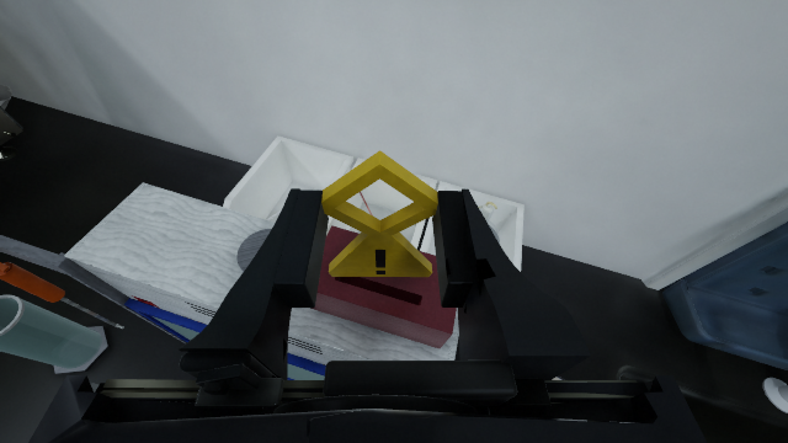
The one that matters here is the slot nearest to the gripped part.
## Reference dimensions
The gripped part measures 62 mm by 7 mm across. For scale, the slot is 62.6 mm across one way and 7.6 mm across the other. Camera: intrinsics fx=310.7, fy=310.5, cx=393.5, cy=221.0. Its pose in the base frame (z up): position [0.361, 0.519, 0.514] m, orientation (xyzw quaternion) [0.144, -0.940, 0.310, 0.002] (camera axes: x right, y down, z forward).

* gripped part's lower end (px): (380, 272)
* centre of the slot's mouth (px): (378, 287)
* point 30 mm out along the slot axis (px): (380, 268)
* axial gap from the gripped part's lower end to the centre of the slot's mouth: 30 mm
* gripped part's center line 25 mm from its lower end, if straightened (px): (383, 251)
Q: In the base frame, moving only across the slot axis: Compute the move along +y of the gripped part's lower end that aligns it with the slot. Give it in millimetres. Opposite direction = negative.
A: -3
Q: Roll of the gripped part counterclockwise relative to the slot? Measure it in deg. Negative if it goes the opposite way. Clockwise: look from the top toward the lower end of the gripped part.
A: 16
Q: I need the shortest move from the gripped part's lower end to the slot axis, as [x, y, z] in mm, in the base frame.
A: [0.7, -2.7, 0.0]
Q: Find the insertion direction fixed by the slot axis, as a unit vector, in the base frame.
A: [0.00, 0.00, -1.00]
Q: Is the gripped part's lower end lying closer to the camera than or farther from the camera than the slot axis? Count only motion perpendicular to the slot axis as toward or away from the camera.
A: closer
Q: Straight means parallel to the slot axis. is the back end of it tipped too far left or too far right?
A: left
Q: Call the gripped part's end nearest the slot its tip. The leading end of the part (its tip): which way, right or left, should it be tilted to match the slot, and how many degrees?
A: Left, 3°
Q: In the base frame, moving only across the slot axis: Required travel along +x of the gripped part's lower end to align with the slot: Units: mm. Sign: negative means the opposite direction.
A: 1
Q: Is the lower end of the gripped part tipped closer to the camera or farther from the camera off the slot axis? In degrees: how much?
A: 3° farther
